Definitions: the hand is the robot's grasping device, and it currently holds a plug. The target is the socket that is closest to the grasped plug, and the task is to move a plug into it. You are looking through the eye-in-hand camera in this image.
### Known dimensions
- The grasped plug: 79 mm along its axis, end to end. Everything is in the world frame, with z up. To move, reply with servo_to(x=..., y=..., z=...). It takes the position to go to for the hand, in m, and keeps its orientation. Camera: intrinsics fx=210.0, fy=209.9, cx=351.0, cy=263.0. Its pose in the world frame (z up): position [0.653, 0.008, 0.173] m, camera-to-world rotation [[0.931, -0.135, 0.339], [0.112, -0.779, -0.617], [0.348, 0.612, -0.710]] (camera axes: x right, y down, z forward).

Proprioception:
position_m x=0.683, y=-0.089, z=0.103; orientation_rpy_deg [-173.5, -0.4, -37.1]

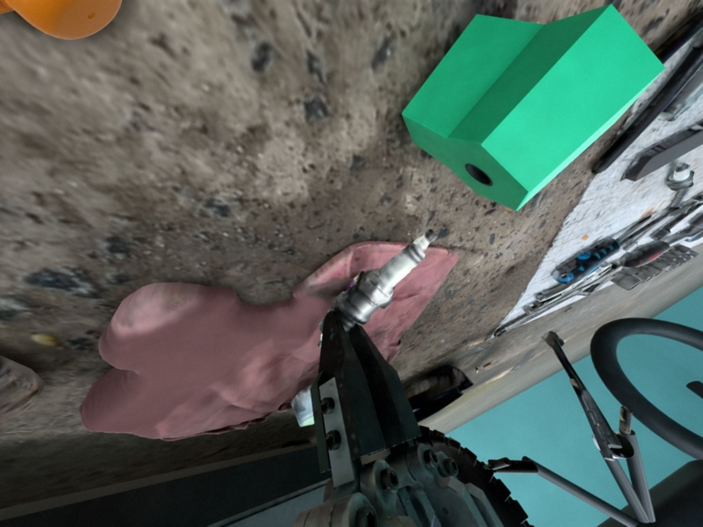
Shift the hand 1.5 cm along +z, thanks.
servo_to(x=0.683, y=-0.089, z=0.118)
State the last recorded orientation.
[-173.5, -0.4, -37.1]
